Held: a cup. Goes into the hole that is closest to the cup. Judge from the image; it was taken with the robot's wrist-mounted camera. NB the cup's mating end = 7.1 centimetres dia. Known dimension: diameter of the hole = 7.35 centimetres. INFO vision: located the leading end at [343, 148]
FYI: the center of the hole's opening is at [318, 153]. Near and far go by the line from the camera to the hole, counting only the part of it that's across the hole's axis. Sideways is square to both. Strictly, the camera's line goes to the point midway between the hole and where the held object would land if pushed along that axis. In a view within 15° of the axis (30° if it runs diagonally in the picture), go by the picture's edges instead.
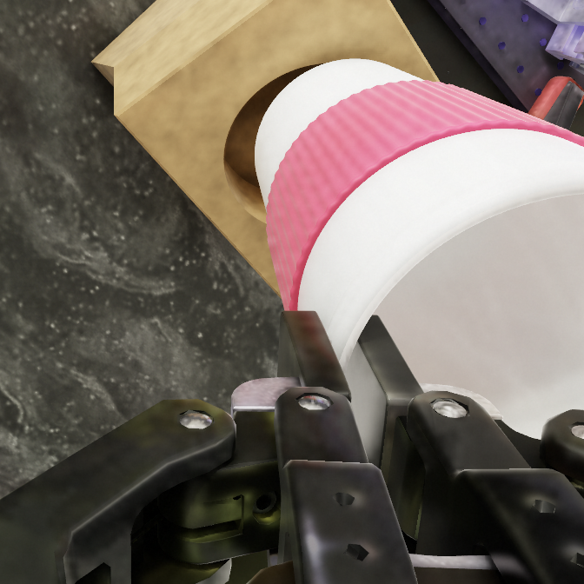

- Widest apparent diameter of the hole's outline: 196 px
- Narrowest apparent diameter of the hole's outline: 162 px
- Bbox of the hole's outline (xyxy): [223, 63, 414, 231]
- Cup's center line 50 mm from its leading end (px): [382, 194]
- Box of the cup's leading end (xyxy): [255, 58, 432, 230]
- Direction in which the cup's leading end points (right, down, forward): [-0.03, -0.41, 0.91]
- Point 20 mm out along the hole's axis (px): [329, 179]
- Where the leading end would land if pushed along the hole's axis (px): [338, 139]
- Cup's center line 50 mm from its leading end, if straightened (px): [379, 222]
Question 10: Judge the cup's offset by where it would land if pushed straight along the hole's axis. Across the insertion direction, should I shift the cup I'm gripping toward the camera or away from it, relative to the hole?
I should shift it away from the camera.
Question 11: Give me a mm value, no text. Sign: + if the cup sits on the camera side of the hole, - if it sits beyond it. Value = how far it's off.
1.8
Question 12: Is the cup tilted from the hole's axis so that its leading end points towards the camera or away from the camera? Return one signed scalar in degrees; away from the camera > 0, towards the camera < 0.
+10
